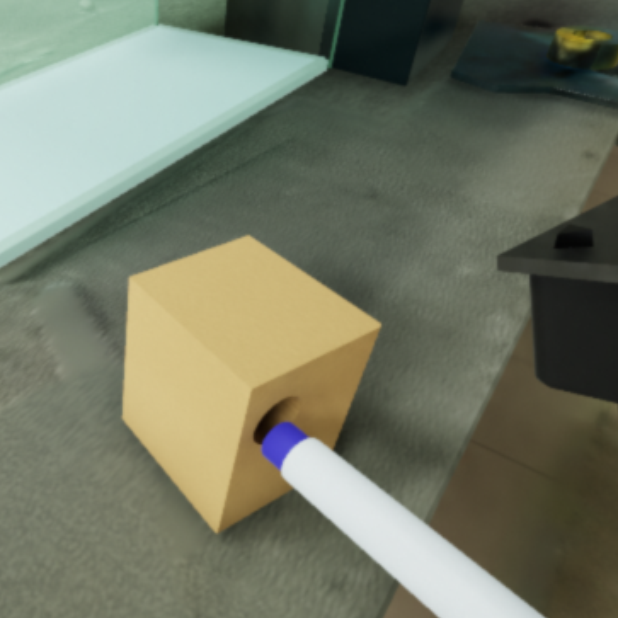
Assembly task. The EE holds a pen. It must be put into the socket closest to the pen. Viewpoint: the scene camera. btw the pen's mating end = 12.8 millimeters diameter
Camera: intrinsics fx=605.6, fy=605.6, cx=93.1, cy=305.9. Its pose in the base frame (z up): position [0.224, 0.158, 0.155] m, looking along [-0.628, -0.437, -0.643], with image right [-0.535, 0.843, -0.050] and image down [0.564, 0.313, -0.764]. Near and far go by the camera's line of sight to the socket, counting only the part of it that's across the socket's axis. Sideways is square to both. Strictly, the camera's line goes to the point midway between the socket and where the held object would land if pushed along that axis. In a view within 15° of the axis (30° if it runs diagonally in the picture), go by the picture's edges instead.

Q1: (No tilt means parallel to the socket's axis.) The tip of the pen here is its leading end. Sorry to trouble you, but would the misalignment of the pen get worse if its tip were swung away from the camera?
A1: Yes

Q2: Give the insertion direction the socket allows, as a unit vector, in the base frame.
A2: [-0.45, -0.89, 0.00]

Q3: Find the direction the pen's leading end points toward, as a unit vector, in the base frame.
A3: [-0.46, -0.88, -0.12]

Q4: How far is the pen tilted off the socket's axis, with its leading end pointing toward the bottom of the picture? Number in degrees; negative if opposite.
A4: 3

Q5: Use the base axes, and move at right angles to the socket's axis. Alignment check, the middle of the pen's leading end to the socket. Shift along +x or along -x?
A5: -x

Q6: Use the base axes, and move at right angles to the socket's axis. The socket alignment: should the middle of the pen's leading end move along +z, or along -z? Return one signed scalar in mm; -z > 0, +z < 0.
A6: -1.5

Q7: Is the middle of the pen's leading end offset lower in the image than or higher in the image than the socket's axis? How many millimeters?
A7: Lower, 3.5 mm

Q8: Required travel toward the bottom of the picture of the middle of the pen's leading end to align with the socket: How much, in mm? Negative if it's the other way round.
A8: -3.5

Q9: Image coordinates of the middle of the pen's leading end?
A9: [276, 438]

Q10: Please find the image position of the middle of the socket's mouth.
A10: [277, 420]

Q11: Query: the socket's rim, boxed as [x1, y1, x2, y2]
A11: [253, 395, 300, 444]

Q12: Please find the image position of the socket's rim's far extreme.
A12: [286, 429]

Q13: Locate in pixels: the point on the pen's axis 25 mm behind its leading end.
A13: [355, 505]

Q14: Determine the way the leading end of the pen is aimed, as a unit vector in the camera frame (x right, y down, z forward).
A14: [-0.49, -0.45, 0.75]

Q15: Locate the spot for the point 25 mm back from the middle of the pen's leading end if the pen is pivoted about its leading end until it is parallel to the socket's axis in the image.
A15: [354, 512]
